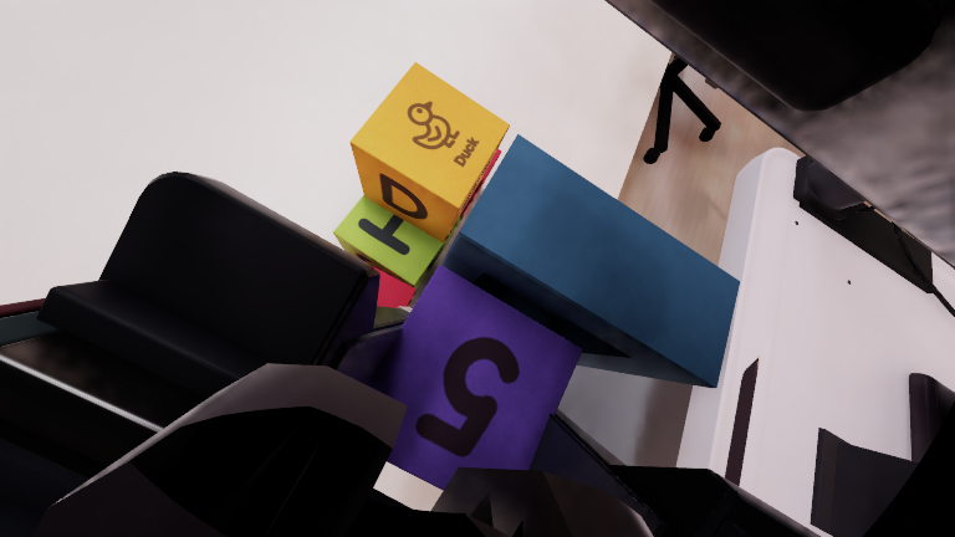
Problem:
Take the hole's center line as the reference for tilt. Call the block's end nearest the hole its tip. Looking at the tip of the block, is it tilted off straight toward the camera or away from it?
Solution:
Toward
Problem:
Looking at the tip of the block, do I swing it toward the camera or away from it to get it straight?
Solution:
Away
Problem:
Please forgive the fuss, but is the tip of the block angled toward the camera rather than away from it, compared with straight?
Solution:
Yes
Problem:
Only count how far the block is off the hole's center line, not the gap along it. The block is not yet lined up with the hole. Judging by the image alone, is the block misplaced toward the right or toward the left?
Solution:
Toward the left
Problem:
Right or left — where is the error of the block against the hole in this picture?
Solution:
Left
